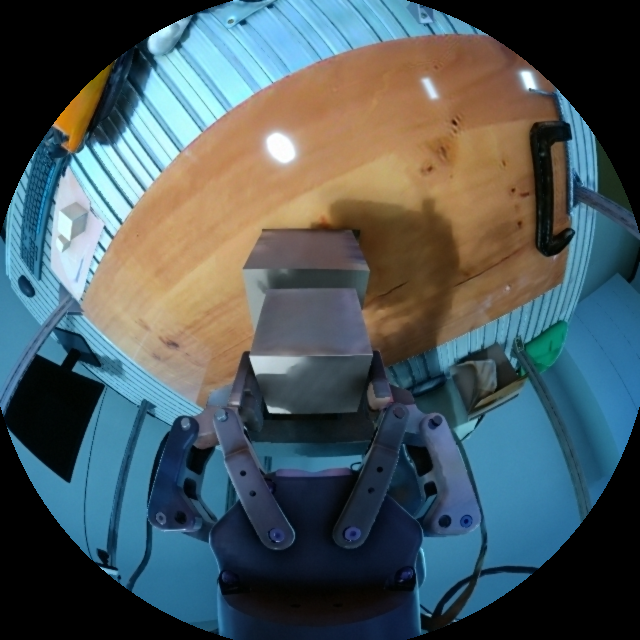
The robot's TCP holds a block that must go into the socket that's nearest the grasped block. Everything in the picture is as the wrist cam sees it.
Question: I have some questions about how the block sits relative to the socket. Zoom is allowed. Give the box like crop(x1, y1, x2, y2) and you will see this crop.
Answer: crop(220, 280, 440, 500)
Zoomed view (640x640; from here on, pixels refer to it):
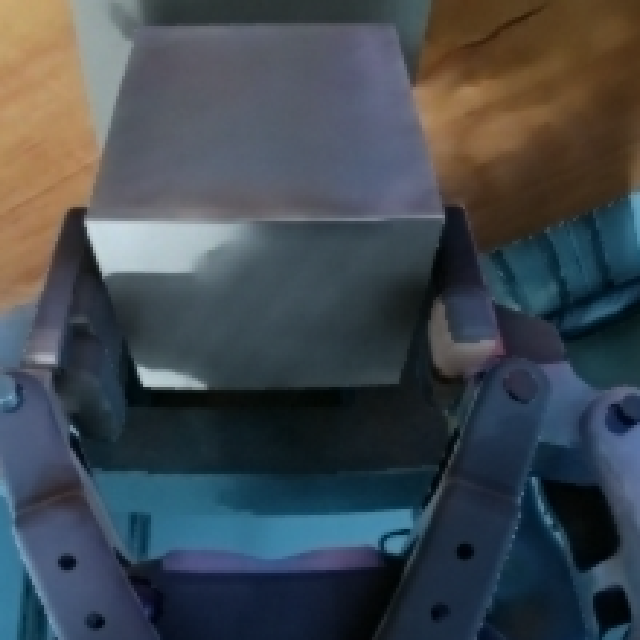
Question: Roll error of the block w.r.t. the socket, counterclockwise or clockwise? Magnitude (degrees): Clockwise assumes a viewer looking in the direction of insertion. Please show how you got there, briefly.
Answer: Across its leading end, its midline runs from (154, 285) to (384, 283)
Matched to the socket, that would run from (154, 286) to (384, 282)
So it's rolled about 0°
So: 0°
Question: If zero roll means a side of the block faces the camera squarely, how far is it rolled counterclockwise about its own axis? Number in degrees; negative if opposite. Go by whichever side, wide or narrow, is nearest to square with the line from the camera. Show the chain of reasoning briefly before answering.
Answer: Across its leading end, its midline runs from (154, 285) to (384, 283)
Square to the camera, that would run from (154, 287) to (384, 281)
So it's rolled about 1° clockwise
So: -1
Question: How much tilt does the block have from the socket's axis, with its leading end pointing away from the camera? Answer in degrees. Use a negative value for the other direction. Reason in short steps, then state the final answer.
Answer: If it were straight, the block would be seen about 34° from end-on
It's seen about 35° from end-on
Its back end leans 35 - 34 = 1° farther from the camera, so its leading end points closer to the camera
So: -1
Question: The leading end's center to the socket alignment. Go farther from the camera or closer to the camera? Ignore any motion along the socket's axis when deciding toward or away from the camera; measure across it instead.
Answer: farther
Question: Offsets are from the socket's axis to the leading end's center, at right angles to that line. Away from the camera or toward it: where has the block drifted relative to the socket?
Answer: Toward it
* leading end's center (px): (269, 286)
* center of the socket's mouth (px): (240, 311)
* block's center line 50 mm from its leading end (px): (265, 138)
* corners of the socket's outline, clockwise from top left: (146, 228), (339, 227), (356, 405), (123, 405)
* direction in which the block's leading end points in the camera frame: [-0.01, 0.77, 0.64]
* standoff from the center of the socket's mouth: 22.5 mm
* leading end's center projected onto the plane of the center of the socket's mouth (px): (270, 330)
